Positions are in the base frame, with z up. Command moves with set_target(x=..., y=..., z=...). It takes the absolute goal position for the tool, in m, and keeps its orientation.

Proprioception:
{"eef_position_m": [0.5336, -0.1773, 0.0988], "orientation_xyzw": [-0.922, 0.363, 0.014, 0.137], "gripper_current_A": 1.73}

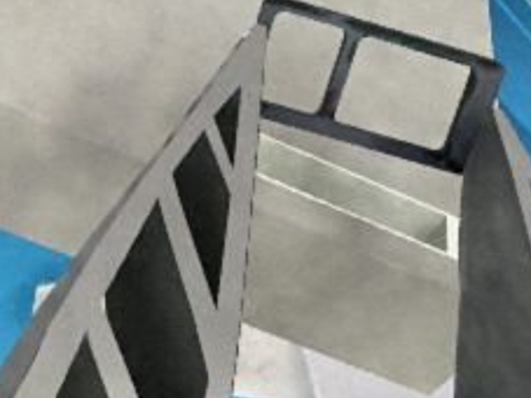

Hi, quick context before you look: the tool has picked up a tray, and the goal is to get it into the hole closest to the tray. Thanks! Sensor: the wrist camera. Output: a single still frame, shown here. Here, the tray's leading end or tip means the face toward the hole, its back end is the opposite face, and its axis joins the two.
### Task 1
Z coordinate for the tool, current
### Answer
0.0988
